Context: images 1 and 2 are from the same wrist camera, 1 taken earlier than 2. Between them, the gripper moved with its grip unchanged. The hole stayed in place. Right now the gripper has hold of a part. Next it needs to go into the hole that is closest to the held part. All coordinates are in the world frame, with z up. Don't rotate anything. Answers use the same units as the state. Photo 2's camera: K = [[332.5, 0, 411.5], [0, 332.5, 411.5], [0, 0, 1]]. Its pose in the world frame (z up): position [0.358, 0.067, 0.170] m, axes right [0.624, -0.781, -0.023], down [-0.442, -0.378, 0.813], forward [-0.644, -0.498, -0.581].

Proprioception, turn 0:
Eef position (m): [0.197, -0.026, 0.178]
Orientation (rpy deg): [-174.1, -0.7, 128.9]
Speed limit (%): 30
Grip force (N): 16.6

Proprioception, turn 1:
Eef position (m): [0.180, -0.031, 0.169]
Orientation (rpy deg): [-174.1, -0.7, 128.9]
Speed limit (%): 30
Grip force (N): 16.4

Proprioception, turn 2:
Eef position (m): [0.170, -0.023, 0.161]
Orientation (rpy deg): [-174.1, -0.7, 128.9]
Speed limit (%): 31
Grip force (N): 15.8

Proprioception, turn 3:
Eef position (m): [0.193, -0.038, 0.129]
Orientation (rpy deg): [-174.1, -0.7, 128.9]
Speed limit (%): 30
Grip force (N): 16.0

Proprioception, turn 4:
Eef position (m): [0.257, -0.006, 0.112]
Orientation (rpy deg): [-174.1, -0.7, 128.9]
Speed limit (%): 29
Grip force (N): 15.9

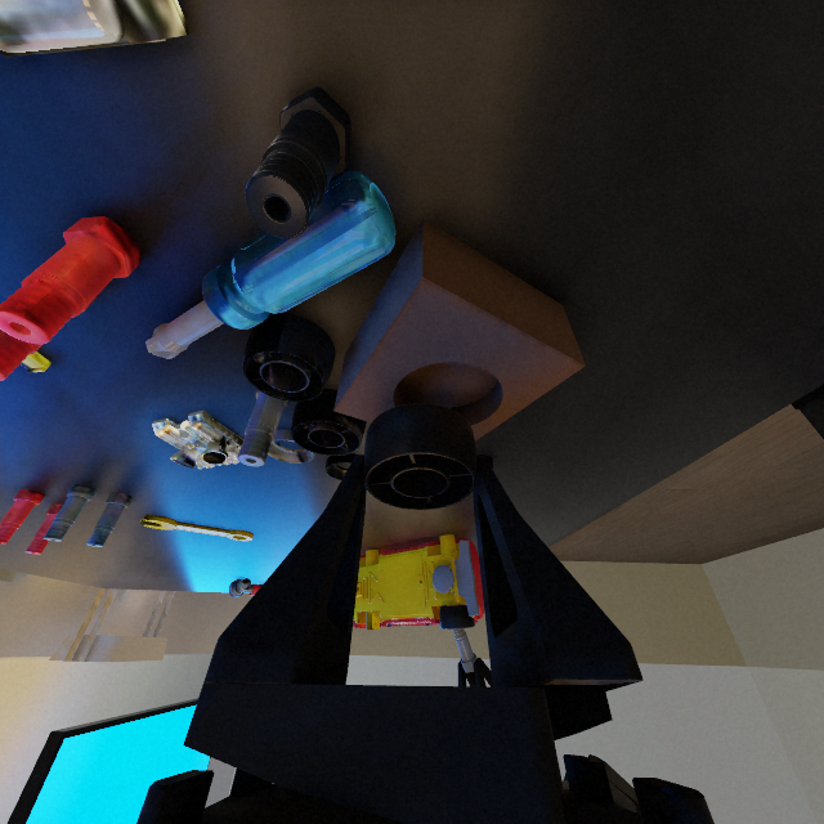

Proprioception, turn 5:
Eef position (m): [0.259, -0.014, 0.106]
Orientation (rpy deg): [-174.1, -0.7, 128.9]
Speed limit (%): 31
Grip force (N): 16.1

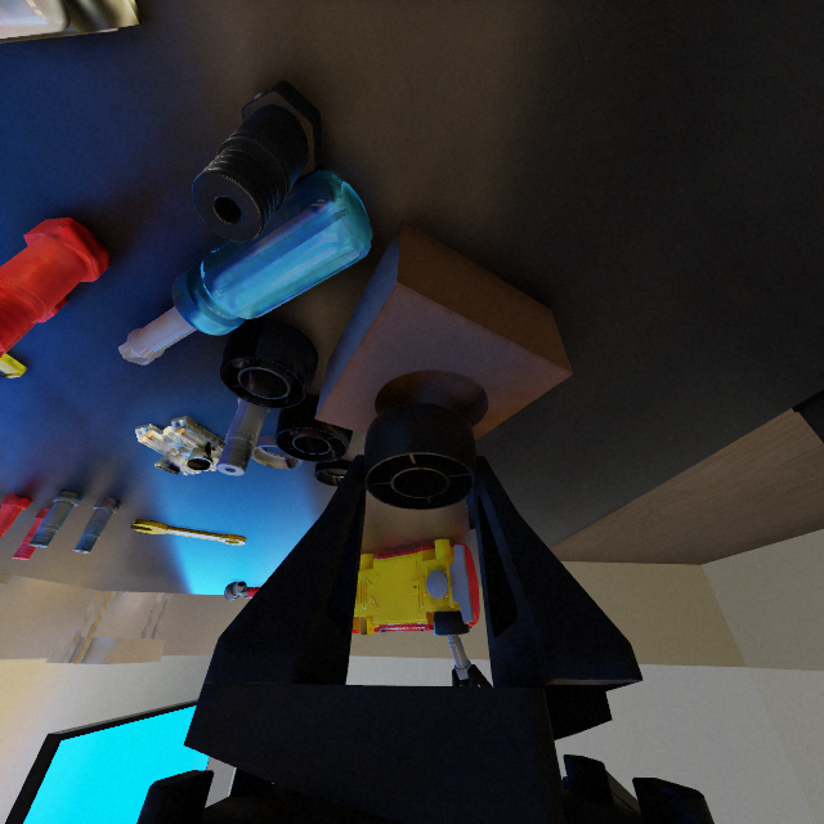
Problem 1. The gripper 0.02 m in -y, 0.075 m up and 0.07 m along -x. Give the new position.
[0.189, -0.034, 0.181]
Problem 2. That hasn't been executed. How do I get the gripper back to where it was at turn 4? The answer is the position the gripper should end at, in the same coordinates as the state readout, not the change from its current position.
[0.257, -0.006, 0.112]
